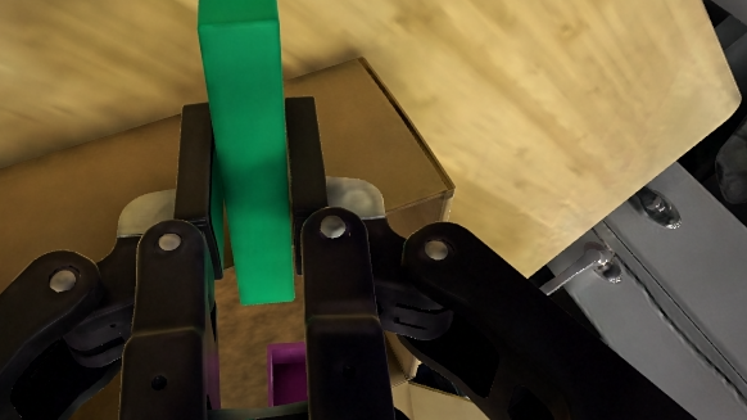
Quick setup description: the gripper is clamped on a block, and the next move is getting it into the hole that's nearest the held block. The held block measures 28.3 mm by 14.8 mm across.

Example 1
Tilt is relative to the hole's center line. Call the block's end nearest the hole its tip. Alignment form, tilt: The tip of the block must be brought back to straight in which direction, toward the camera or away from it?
The tip must be brought back 3.2° away from the camera.
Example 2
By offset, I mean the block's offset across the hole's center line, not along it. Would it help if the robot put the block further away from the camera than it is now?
No
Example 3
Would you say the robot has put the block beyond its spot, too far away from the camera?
Yes
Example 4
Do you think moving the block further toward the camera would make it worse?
No
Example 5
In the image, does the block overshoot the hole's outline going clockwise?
No.
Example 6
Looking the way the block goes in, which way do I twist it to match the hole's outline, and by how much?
Clockwise, 2.2°
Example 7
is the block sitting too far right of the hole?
no
